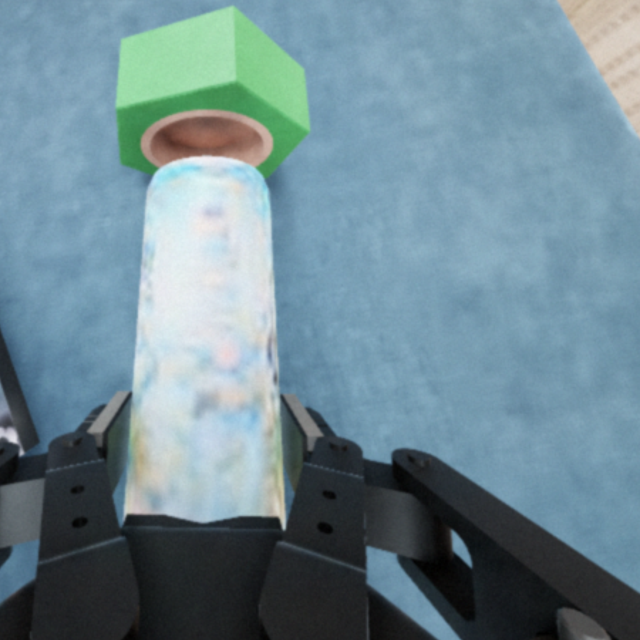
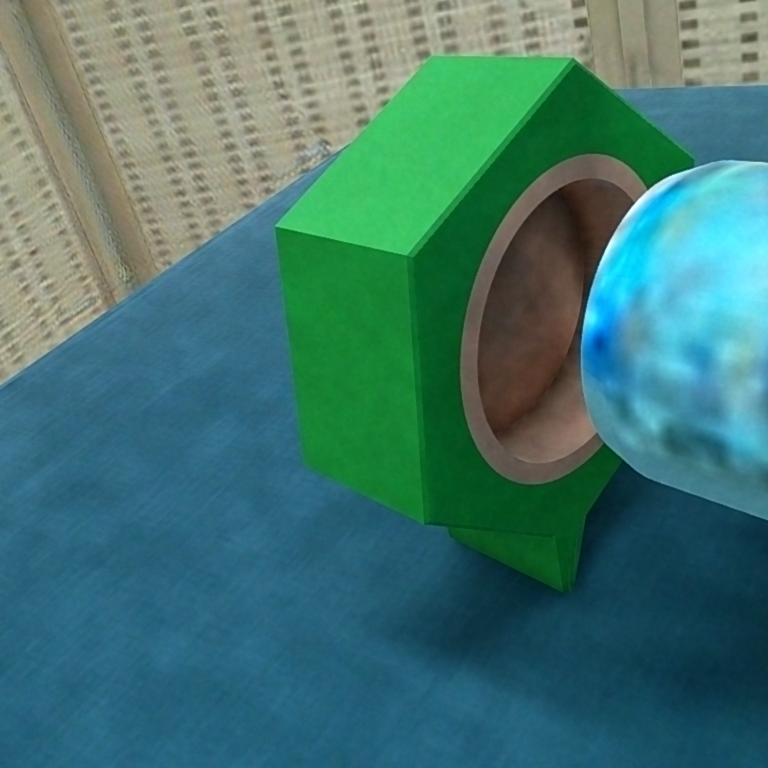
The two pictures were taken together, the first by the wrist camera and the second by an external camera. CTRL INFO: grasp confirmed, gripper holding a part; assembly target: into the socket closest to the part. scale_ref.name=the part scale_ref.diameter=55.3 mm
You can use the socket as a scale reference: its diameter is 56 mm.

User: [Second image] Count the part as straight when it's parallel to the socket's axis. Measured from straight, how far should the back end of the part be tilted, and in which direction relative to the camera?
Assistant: 2°, away from the camera
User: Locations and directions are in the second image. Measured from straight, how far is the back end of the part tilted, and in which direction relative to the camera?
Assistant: 2°, toward the camera
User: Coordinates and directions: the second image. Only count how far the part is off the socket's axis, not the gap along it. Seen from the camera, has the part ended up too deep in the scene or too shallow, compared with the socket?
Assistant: Too shallow
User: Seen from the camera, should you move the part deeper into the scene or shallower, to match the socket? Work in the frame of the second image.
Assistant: Deeper
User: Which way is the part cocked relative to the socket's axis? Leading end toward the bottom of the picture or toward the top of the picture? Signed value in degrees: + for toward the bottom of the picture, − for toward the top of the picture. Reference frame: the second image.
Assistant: 1
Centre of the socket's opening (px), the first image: x=206, y=150
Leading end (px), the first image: x=208, y=183
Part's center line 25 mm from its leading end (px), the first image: x=207, y=235
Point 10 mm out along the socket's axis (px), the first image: x=206, y=168
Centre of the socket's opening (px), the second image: x=573, y=325
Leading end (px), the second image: x=667, y=318
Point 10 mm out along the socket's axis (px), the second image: x=617, y=336
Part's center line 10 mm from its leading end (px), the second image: x=719, y=329
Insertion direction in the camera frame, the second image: [-0.68, -0.25, 0.69]
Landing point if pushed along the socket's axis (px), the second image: x=571, y=297
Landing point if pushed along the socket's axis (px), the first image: x=207, y=144
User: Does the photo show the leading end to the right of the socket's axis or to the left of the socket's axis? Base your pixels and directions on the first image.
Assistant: Right
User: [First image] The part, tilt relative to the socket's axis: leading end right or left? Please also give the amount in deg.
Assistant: 1° right
